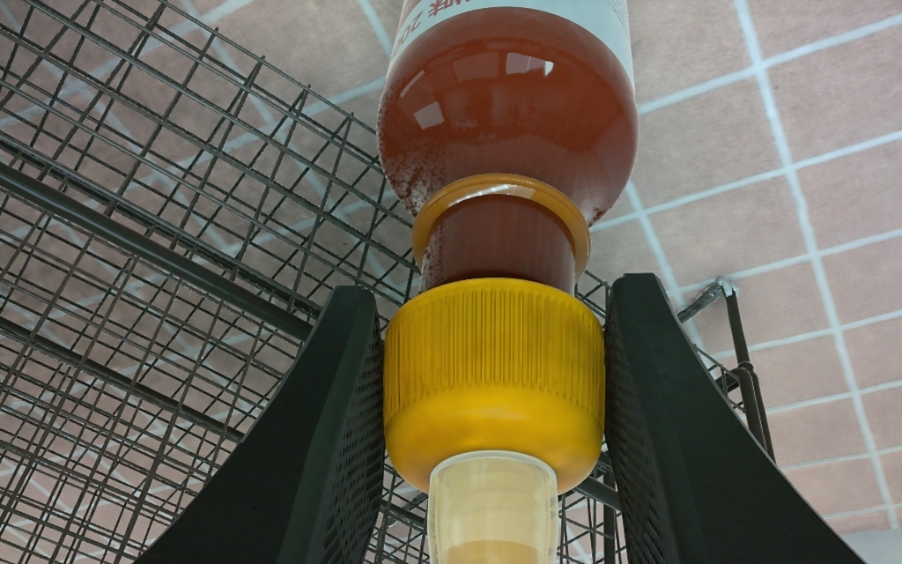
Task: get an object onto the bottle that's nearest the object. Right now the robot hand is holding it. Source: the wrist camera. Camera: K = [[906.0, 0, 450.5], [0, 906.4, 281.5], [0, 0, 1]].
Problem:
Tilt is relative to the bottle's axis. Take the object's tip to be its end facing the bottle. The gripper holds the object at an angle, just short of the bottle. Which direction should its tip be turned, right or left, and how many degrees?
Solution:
Right, 4 degrees

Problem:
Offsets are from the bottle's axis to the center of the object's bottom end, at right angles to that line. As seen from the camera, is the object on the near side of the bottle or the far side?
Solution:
near

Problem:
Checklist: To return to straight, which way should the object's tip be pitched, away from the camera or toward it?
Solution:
The tip should be pitched 9° away from the camera.
